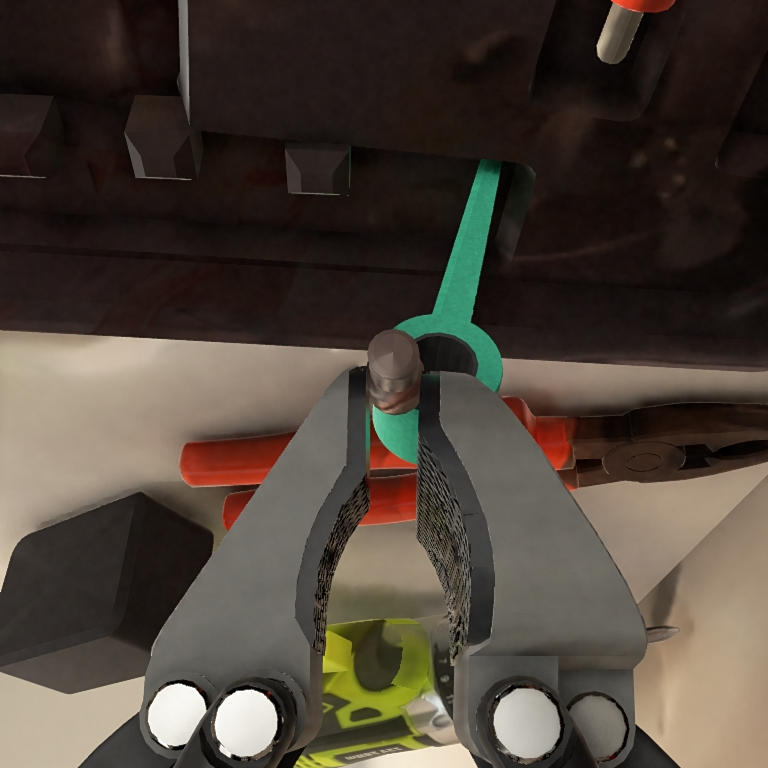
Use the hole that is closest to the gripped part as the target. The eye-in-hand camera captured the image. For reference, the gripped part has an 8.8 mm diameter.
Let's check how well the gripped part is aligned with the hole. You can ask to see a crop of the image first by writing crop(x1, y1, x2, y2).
crop(310, 240, 590, 520)
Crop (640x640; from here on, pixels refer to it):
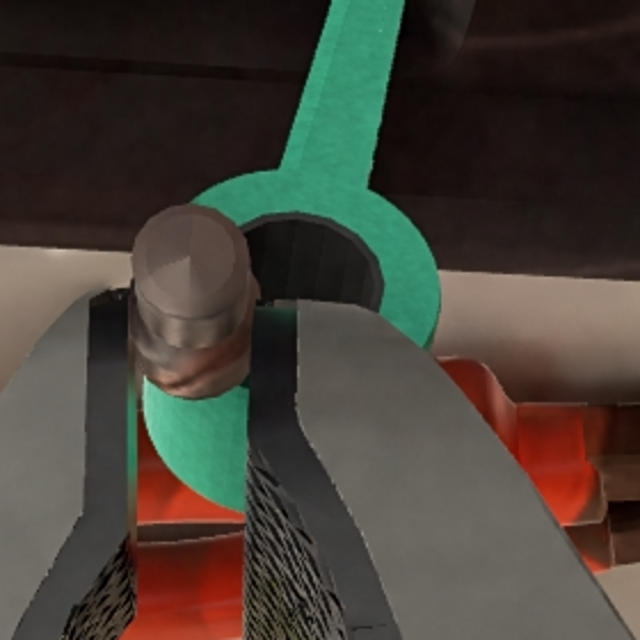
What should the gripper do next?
Tilt the gripped part's tail end 21° further from the camera, pivoting on its leading end. Move the gripped part 6 mm to the right and 8 mm further from the camera. Then slide it straight in.
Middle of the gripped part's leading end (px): (196, 340)
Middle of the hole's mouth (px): (296, 279)
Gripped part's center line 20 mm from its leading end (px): (190, 257)
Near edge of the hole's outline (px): (289, 342)
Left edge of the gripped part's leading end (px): (131, 333)
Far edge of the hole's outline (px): (303, 219)
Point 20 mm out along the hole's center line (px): (326, 91)
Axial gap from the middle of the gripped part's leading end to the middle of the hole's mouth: 2 mm
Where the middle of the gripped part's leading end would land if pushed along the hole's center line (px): (194, 353)
